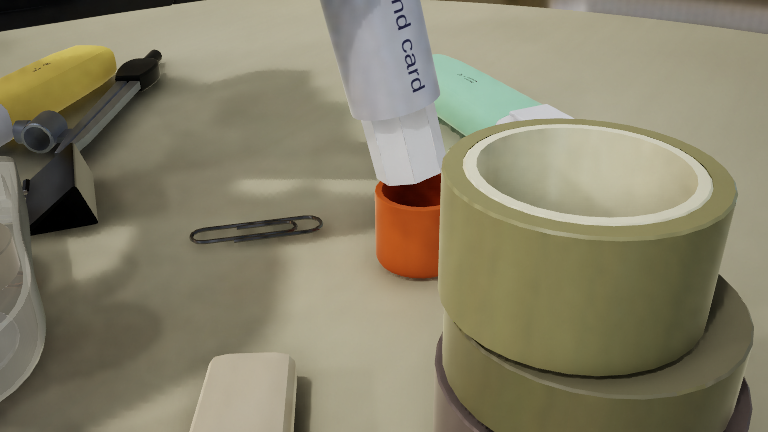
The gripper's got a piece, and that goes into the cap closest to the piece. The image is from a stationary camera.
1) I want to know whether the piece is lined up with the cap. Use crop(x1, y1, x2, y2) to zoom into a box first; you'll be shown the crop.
crop(290, 0, 570, 280)
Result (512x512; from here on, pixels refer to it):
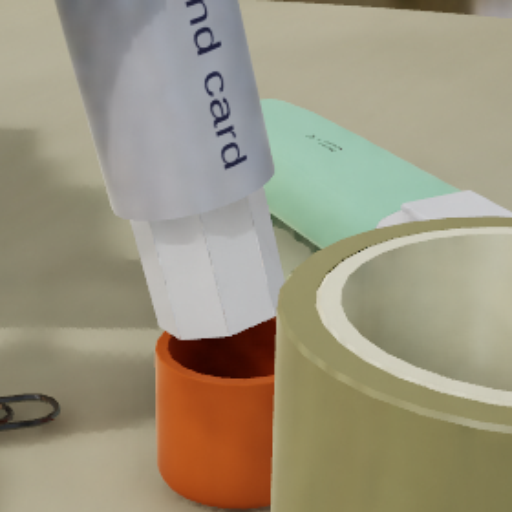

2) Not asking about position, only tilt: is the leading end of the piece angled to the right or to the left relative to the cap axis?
Right

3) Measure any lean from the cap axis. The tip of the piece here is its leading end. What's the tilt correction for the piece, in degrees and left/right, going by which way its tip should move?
13° left

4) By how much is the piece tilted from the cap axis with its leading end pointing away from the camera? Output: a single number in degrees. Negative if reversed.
-1

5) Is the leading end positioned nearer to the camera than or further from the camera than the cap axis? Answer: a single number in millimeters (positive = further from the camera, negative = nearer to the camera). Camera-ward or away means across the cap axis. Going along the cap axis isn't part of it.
0.2
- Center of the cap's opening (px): [237, 346]
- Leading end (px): [223, 310]
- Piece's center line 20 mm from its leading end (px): [186, 162]
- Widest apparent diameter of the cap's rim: 142 px
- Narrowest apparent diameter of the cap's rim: 62 px
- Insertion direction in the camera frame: [0.01, 0.88, 0.47]
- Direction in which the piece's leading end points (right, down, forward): [0.24, 0.87, 0.44]
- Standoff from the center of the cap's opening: 5.0 mm
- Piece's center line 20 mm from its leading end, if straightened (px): [224, 159]
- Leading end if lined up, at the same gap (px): [238, 310]
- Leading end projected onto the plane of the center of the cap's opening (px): [222, 345]
